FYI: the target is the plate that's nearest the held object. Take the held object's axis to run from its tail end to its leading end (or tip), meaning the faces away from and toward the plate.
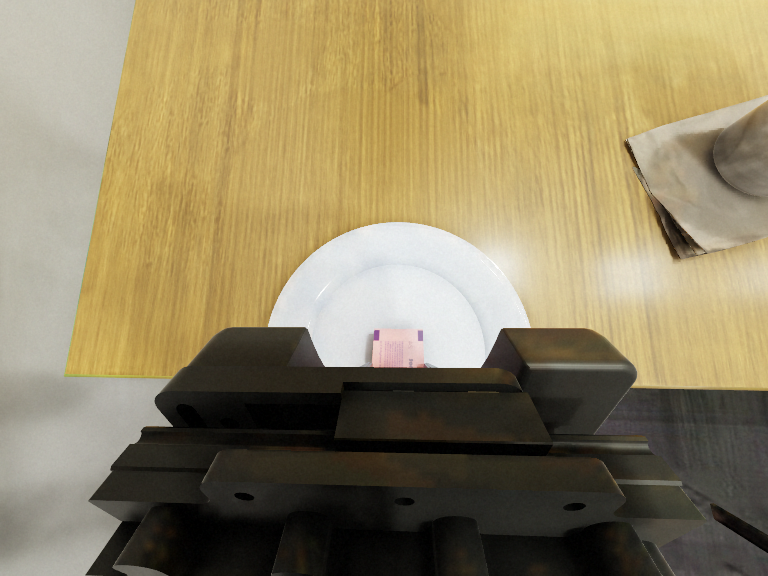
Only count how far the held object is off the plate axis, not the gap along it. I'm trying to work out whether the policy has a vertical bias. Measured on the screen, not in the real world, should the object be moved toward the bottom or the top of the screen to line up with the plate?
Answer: Top

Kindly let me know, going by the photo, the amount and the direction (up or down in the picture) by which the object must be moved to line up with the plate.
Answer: Up, 15.4 mm
